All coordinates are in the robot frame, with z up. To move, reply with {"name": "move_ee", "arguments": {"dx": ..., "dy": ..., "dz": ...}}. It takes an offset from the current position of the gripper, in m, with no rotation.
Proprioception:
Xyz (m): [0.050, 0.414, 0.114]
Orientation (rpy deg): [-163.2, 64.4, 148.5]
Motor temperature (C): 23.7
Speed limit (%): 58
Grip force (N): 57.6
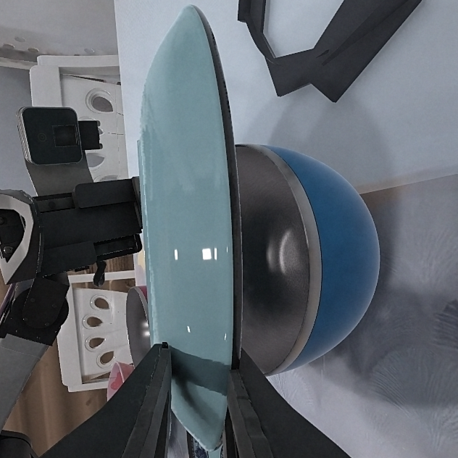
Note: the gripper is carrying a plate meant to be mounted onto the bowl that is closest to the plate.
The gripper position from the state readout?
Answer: [0.050, 0.414, 0.114]
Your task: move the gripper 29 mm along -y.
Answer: {"name": "move_ee", "arguments": {"dx": 0.000, "dy": -0.029, "dz": 0.000}}
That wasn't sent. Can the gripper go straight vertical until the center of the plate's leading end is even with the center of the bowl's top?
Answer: {"name": "move_ee", "arguments": {"dx": 0.000, "dy": 0.000, "dz": -0.025}}
